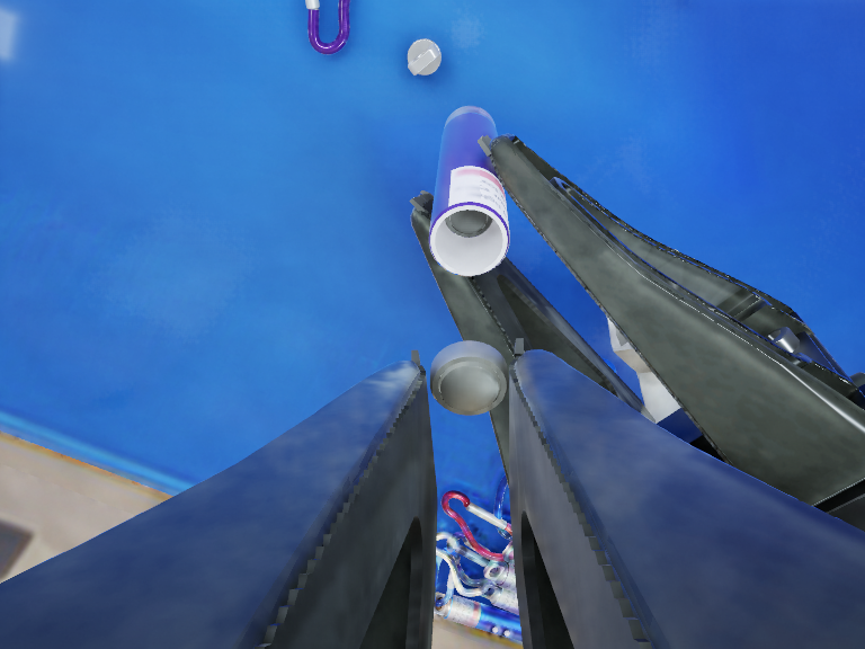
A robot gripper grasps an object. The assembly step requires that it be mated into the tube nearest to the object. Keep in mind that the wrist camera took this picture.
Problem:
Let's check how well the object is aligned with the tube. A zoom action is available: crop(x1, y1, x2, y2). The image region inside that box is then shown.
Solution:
crop(300, 160, 630, 490)
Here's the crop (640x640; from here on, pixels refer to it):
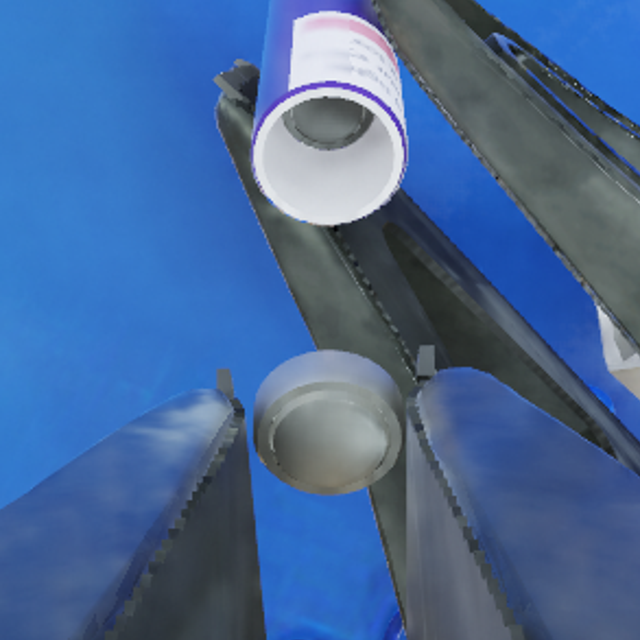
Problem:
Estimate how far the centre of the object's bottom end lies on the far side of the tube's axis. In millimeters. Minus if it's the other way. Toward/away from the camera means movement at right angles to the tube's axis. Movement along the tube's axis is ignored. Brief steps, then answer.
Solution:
Leading end at (328, 408), tube at (328, 157)
Gap along the axis ≈ 35.2 mm
Pushed straight in, it lands at (324, 161)
Its miss has a component of 3.3 px farther from the camera
Scale that way ≈ 11.24 px/mm
Offset = 3.3 / 11.24 = 0.3 mm
Answer: 0.3
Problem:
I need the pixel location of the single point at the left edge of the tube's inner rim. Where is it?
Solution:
(262, 159)
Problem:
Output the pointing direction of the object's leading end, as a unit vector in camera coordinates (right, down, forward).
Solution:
[0.03, -0.54, 0.84]
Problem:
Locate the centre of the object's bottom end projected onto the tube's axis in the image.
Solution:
(333, 404)
